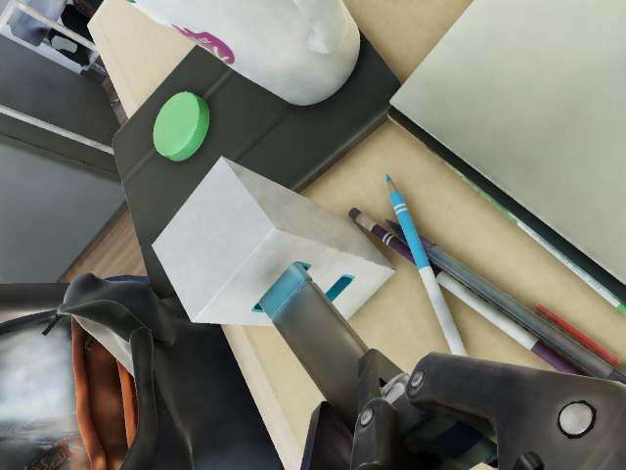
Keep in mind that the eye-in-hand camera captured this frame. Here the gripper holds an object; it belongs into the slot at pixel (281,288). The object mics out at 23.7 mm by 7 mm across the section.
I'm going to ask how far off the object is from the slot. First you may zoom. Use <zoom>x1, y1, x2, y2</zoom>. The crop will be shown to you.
<zoom>130, 120, 410, 400</zoom>
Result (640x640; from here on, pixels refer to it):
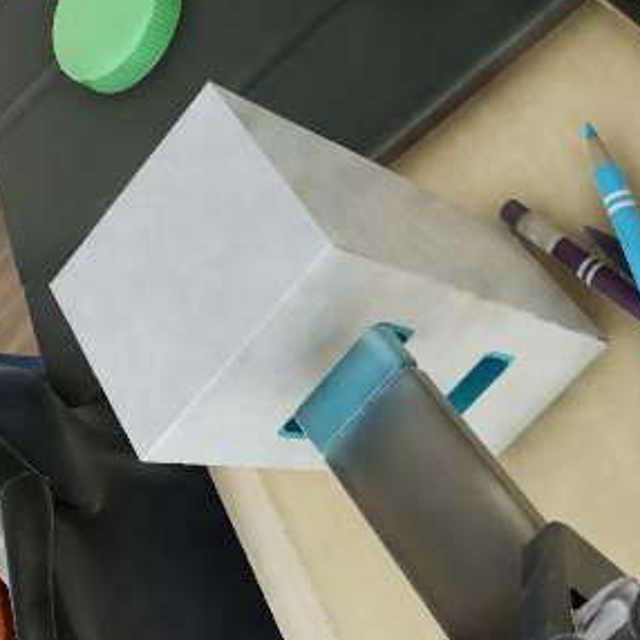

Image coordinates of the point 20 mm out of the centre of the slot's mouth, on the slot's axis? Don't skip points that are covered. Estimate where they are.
(399, 459)

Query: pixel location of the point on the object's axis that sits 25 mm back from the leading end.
(417, 473)

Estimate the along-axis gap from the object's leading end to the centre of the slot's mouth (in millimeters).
6.1

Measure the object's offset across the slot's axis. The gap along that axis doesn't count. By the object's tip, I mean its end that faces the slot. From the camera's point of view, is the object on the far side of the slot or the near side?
The near side

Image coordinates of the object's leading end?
(339, 370)

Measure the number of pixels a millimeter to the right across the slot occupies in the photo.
5.0

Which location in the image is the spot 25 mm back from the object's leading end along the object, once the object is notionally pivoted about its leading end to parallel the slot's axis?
(413, 475)

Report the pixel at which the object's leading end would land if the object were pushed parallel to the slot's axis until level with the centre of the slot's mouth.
(323, 346)

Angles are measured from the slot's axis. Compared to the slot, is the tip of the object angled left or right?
Left.

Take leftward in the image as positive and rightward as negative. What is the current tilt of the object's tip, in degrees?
1.9°

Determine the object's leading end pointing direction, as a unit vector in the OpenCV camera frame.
[-0.57, -0.65, 0.50]

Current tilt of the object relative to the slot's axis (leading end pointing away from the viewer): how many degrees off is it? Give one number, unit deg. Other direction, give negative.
-0.5

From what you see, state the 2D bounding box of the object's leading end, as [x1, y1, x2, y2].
[288, 320, 391, 416]

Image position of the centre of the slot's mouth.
(346, 383)
